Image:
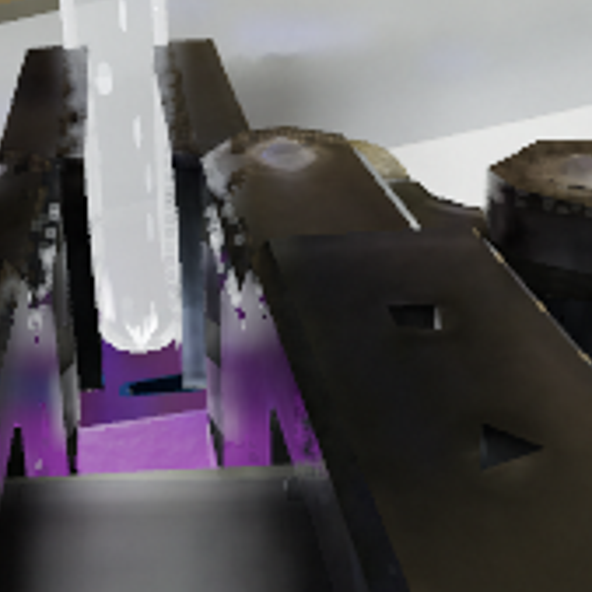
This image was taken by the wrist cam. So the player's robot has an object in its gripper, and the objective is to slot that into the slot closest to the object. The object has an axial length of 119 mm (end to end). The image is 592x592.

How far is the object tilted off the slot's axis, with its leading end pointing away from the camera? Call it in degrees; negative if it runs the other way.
15
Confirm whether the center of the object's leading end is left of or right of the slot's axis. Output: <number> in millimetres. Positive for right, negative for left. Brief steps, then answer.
Leading end at (141, 347), slot at (173, 384)
Gap along the axis ≈ 5.3 mm
Pushed straight in, it lands at (148, 380)
Its miss has a component of 24.0 px left
Scale that way ≈ 7.46 px/mm
Offset = 24.0 / 7.46 = 3.2 mm
=> -3.2
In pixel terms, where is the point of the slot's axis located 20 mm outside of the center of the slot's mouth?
(148, 252)
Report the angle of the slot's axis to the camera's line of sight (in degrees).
55
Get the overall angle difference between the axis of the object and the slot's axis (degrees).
15
